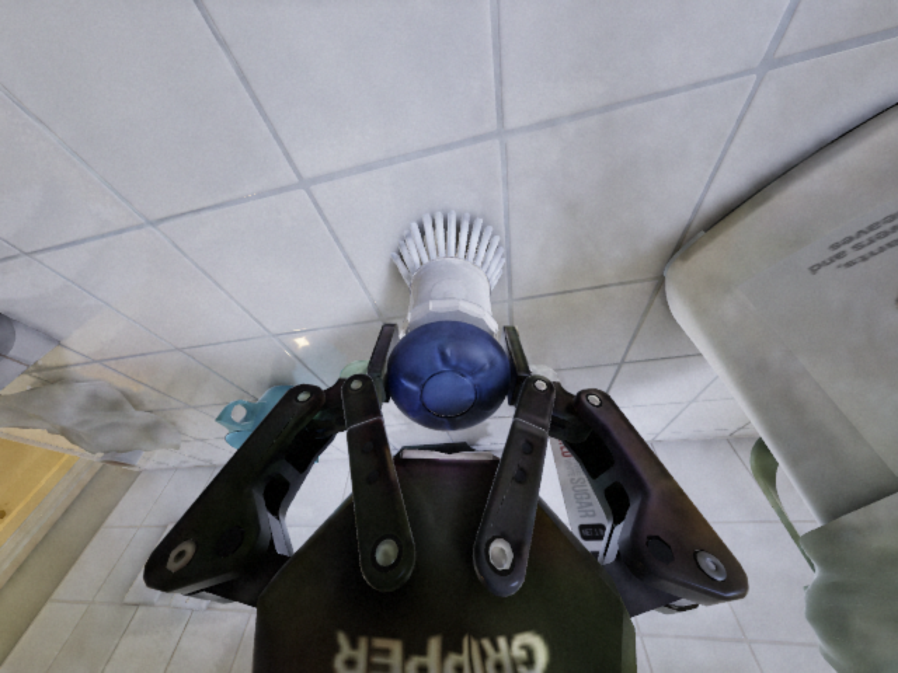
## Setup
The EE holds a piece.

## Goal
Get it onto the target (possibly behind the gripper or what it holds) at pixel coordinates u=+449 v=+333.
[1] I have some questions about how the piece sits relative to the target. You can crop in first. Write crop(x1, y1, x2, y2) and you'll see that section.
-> crop(350, 210, 580, 440)
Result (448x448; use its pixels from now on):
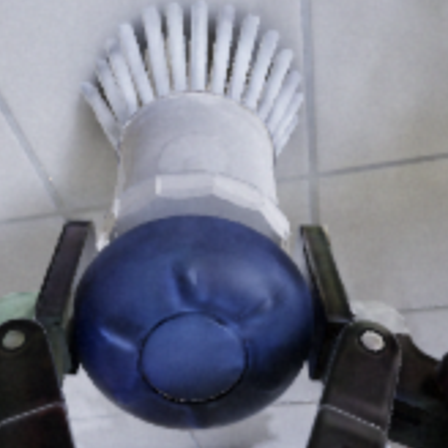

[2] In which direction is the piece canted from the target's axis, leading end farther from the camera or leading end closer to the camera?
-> farther

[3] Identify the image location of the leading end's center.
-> [192, 326]

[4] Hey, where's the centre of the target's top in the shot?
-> [194, 240]

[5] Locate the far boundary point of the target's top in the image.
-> [193, 294]

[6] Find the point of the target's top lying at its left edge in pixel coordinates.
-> [102, 238]

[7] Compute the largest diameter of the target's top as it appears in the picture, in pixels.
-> 184 px

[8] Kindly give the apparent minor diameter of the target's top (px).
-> 122 px

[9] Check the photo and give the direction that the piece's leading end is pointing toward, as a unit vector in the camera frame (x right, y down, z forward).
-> [0.00, -0.41, 0.91]

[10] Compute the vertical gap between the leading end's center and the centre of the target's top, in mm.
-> 28.0 mm

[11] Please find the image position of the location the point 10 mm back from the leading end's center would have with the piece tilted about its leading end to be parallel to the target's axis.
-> [191, 362]

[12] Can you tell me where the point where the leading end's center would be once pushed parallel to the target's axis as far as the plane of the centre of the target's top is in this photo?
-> [193, 241]
